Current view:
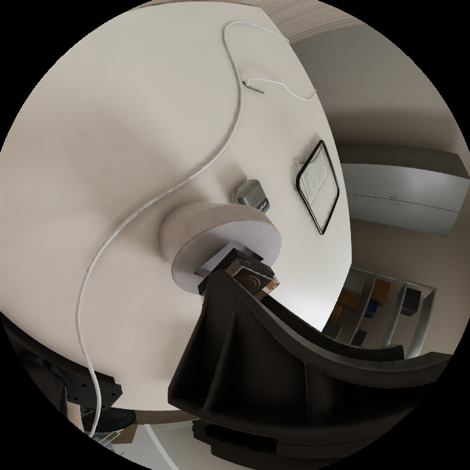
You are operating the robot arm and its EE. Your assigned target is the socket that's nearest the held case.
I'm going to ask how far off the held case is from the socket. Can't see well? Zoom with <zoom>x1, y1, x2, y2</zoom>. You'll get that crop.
<zoom>190, 190, 320, 320</zoom>
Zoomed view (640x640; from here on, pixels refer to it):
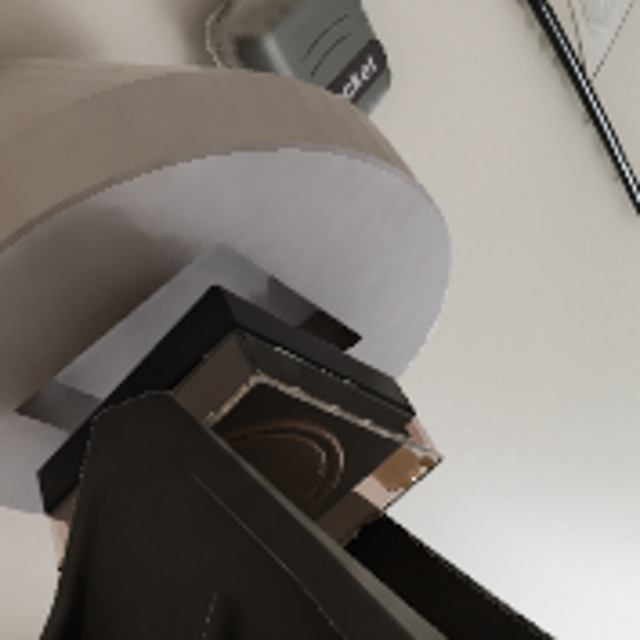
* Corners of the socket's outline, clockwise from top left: (12, 411), (219, 239), (365, 338), (185, 470)
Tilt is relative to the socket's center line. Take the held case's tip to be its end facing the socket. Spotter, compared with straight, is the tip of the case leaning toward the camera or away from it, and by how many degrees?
Away from the camera, 9°
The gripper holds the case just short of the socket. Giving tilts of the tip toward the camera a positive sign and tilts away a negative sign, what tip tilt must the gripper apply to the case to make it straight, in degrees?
+9°
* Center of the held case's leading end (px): (221, 425)
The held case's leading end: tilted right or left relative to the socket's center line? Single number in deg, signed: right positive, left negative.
0
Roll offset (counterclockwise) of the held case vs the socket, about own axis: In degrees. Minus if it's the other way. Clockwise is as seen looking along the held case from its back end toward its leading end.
+6
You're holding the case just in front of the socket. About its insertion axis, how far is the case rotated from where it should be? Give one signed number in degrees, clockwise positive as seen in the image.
-6°
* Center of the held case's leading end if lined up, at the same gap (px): (222, 431)
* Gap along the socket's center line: 11.2 mm
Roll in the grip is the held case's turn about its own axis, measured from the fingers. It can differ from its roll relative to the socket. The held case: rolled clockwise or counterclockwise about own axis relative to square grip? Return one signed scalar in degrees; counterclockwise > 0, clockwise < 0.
+6
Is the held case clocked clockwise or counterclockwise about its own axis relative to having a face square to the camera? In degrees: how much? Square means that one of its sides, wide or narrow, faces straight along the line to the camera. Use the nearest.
Counterclockwise, 33 deg
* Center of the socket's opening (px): (199, 375)
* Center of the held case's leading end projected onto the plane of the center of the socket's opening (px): (198, 369)
